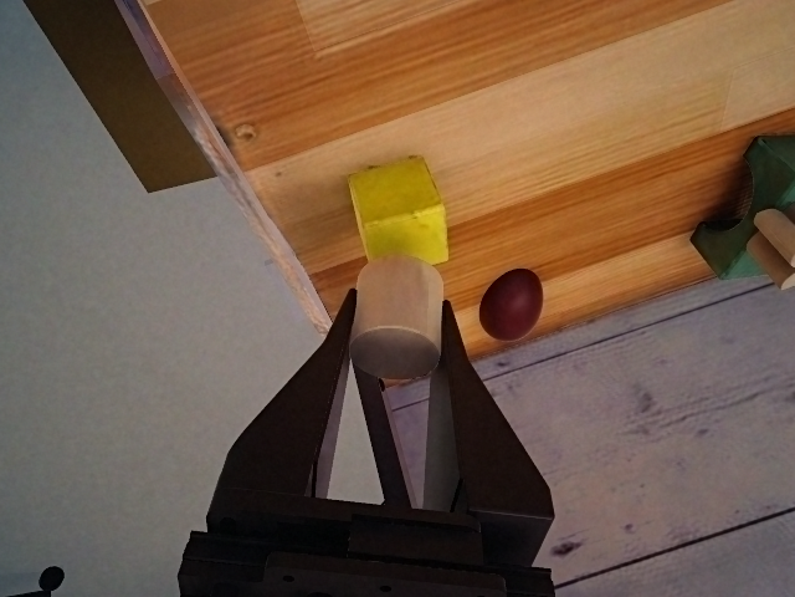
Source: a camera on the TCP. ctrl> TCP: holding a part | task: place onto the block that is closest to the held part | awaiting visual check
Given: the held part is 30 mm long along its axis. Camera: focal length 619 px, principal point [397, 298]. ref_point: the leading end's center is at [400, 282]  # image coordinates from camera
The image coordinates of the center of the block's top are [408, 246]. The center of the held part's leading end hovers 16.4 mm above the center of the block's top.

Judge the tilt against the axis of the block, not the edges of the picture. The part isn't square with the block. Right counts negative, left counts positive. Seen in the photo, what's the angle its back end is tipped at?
17°
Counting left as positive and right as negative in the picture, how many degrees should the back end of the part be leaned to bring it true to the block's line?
-17°
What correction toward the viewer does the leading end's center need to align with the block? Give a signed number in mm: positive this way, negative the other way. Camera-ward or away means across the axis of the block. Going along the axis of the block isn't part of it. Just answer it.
-1.7
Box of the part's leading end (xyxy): [357, 252, 443, 309]
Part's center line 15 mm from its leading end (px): [397, 317]
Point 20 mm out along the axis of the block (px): [423, 287]
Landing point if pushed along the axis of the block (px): [389, 249]
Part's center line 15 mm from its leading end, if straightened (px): [411, 316]
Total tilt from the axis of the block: 18 degrees
